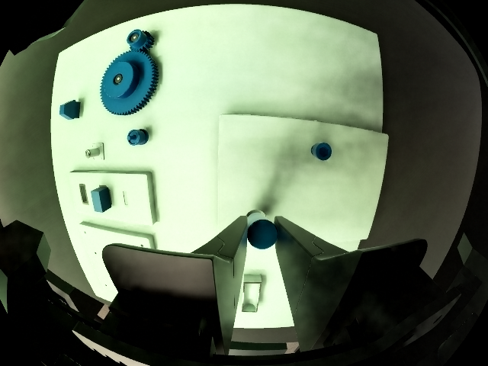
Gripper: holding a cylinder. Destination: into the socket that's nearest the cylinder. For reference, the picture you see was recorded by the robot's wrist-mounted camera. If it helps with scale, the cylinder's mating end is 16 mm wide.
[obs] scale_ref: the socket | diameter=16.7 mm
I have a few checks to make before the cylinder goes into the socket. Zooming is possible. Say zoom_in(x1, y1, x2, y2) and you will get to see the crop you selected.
zoom_in(190, 150, 320, 280)
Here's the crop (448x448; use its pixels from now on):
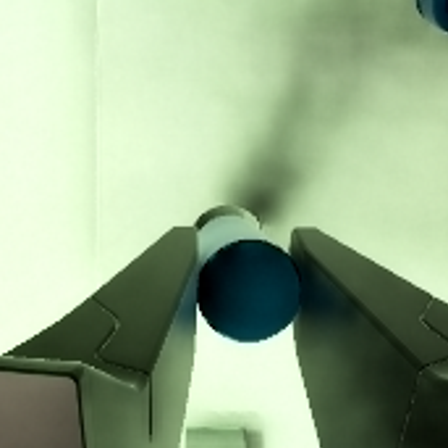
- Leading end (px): (229, 250)
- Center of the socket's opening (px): (226, 238)
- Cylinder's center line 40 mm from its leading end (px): (244, 280)
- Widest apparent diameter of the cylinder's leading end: 71 px
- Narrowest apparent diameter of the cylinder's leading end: 70 px
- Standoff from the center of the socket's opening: 8.6 mm
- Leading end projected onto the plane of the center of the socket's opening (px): (227, 234)
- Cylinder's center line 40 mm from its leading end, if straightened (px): (241, 357)

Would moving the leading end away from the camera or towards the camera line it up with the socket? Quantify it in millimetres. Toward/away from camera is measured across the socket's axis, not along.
Away, 1.1 mm

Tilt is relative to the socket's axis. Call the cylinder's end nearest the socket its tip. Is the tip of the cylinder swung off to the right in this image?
No.

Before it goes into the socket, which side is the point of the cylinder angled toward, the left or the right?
It's angled toward the left.

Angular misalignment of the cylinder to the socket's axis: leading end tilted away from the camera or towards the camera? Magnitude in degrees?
Away, 20°

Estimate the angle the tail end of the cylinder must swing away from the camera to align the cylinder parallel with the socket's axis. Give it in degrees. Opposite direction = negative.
+20
